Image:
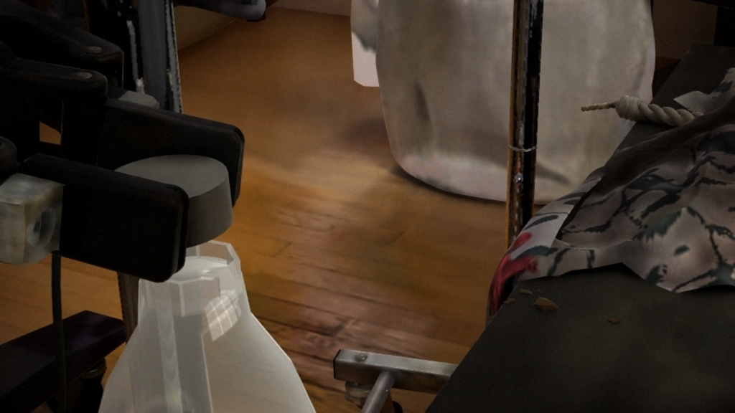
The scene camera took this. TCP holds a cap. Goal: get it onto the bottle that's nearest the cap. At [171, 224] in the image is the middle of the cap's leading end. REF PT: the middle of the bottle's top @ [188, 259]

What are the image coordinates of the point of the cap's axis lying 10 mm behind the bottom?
[165, 185]
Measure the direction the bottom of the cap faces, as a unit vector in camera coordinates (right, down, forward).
[0.06, 0.91, 0.41]
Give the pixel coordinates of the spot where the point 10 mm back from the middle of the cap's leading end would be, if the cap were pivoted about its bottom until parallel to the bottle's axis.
[167, 185]
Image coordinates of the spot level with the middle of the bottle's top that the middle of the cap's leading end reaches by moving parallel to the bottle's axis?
[174, 256]
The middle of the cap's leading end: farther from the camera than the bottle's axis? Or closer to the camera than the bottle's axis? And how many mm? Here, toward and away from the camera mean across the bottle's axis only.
2 mm farther
